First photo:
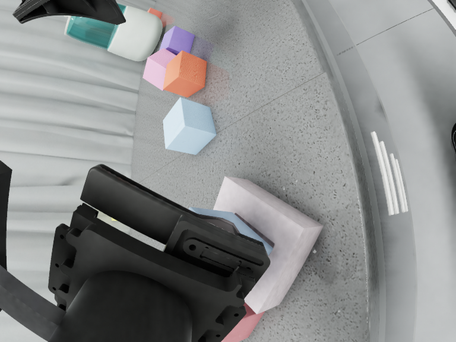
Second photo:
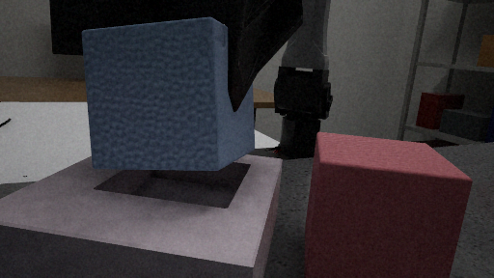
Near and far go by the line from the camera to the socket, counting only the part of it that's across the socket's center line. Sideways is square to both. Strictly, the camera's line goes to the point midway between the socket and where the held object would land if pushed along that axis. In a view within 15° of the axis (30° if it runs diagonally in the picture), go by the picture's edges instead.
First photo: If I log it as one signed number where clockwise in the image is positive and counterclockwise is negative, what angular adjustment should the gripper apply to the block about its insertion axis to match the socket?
-5°

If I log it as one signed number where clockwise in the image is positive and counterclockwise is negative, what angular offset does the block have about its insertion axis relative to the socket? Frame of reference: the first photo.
5°

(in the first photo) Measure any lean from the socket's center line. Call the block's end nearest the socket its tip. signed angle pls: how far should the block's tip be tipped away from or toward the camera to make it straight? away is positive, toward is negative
-11°

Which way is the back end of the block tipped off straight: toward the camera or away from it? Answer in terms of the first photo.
The back end is tipped toward the camera.
